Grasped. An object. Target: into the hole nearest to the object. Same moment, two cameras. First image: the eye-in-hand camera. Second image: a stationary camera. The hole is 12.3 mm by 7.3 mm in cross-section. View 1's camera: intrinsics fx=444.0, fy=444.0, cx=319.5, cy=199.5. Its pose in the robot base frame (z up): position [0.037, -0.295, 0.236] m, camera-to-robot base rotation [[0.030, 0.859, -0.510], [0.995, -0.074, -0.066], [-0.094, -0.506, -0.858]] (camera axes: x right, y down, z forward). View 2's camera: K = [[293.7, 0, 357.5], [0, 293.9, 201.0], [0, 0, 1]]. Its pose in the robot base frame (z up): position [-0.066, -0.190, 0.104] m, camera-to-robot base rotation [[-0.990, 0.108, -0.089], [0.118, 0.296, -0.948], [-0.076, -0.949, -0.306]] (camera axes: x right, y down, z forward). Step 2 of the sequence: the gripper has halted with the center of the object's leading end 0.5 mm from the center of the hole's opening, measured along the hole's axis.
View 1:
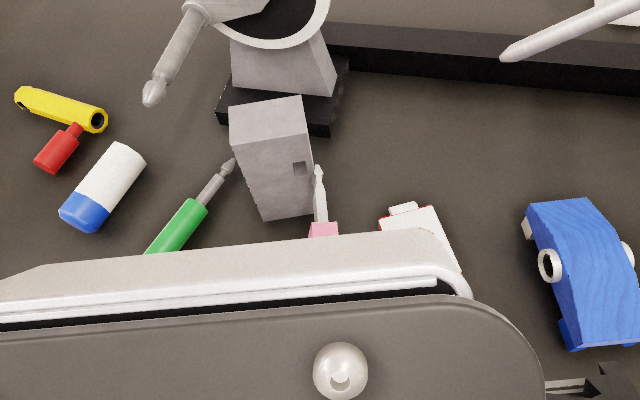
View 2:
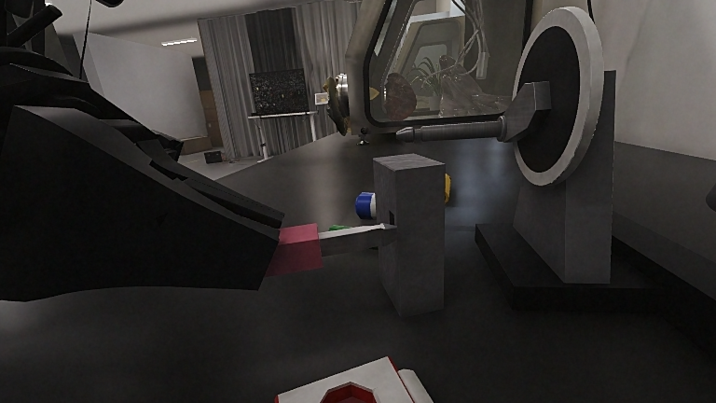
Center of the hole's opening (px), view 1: [299, 168]
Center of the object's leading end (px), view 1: [316, 168]
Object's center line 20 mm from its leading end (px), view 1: [319, 201]
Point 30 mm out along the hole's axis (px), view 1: [306, 219]
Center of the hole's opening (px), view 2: [392, 224]
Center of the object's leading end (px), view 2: [397, 232]
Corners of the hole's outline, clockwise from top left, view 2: [389, 209], [394, 214], [395, 238], [390, 233]
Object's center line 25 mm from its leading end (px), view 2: [342, 241]
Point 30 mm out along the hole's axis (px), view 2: [330, 234]
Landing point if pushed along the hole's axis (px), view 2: [398, 232]
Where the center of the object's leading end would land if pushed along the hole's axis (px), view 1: [316, 167]

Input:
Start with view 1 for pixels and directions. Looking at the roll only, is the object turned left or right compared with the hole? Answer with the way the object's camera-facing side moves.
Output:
Right

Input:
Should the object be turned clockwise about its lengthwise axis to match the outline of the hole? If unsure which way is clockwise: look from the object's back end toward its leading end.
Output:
No

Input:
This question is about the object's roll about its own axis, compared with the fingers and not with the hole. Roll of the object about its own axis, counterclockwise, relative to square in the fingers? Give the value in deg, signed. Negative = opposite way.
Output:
-14

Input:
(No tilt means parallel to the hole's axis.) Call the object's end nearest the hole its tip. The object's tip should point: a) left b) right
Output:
a

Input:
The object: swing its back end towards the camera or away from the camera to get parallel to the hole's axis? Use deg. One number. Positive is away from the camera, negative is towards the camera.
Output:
-1

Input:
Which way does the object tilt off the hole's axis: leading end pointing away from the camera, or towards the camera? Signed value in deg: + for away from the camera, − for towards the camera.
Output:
-1

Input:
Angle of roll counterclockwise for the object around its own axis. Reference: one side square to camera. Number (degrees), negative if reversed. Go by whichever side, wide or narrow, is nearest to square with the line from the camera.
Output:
-10

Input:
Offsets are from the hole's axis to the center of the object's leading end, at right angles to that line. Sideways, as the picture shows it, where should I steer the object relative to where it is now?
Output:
Further left

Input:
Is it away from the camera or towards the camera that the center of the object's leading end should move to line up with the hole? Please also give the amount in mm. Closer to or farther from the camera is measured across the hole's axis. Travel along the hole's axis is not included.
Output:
0.6 mm towards

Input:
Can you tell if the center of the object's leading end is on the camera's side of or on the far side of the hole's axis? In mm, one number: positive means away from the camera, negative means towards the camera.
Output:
0.6

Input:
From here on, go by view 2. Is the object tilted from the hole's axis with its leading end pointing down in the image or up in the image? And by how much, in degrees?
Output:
0°

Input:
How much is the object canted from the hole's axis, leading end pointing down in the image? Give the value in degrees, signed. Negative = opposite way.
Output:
0
